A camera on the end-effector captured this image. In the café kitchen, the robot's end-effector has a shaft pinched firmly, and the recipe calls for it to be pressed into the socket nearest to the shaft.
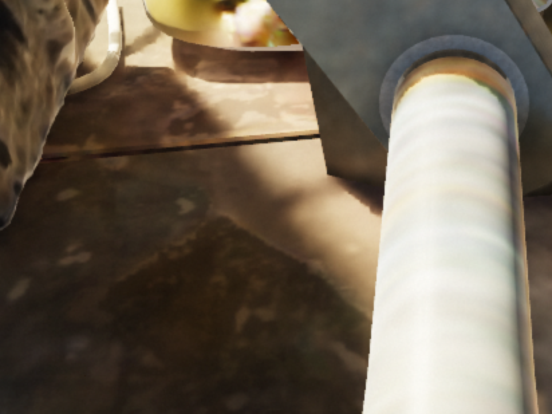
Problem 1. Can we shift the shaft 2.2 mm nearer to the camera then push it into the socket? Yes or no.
No. That move goes the wrong way. Tilt the shaft's rear end 3.7 degrees nearer to the camera, pivoting on its leading end. Shift the shaft 2.2 mm further from the camera. Then slide it straight in.
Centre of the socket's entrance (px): (454, 106)
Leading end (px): (454, 111)
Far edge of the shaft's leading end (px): (453, 161)
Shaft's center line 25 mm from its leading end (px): (453, 177)
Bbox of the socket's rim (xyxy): [393, 49, 515, 159]
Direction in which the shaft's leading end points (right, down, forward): [0.00, -0.71, 0.70]
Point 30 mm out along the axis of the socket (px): (452, 177)
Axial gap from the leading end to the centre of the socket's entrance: 5.9 mm
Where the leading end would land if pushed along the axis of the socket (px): (454, 98)
